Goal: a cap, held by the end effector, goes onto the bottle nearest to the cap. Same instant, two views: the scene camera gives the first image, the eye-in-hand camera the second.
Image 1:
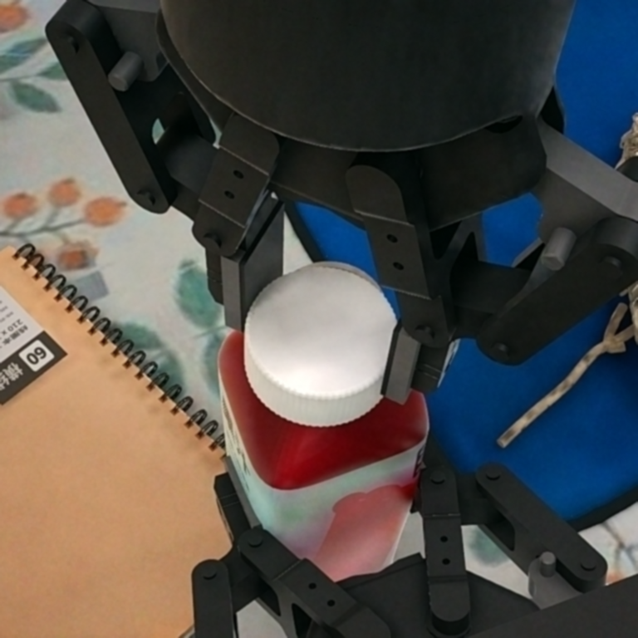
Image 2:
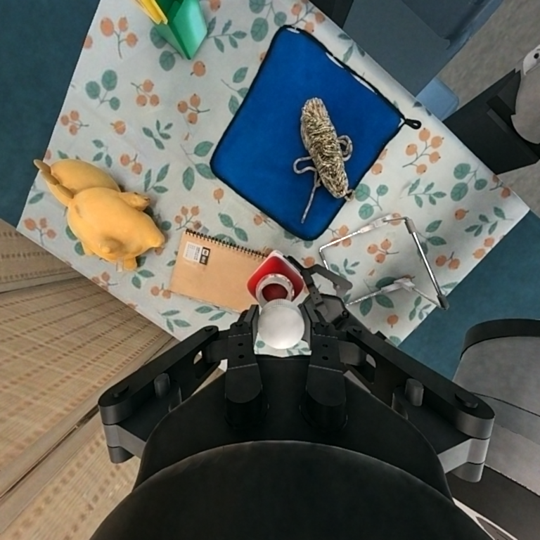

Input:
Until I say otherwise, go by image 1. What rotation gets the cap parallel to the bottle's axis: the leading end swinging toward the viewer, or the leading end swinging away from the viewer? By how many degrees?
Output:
away, 1°
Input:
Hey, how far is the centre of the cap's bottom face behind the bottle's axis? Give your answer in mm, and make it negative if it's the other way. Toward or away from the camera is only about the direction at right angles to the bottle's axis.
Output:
-20.1
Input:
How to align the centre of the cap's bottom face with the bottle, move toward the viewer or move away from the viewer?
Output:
away
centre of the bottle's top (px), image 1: (329, 309)
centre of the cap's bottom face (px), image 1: (319, 359)
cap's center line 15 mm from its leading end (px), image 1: (321, 331)
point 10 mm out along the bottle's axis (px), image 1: (331, 290)
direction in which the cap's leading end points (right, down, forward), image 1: [-0.04, 0.52, 0.85]
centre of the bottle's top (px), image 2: (274, 297)
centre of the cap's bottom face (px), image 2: (280, 319)
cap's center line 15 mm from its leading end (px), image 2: (280, 327)
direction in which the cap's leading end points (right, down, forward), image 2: [0.05, -0.16, 0.99]
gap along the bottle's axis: 6.3 mm
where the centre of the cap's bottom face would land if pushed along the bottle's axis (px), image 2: (280, 316)
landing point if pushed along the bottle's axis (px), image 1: (318, 370)
